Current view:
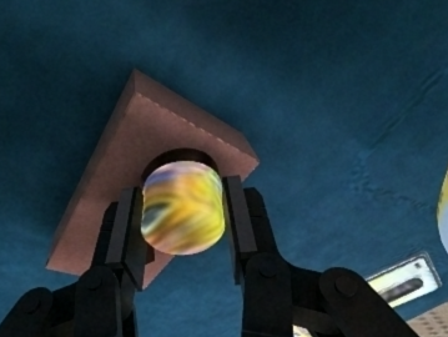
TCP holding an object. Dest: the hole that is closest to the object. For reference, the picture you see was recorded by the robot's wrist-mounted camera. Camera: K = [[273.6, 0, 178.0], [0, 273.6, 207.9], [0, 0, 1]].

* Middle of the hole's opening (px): [180, 182]
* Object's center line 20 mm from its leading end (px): [183, 226]
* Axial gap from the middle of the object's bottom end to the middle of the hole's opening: 0.6 cm
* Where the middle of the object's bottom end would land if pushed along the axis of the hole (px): [180, 183]
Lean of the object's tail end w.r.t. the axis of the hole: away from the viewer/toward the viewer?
Away
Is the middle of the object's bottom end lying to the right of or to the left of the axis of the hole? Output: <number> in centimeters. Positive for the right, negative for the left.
0.0
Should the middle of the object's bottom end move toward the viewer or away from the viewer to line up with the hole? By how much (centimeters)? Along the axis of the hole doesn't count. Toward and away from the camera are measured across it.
0.0 cm
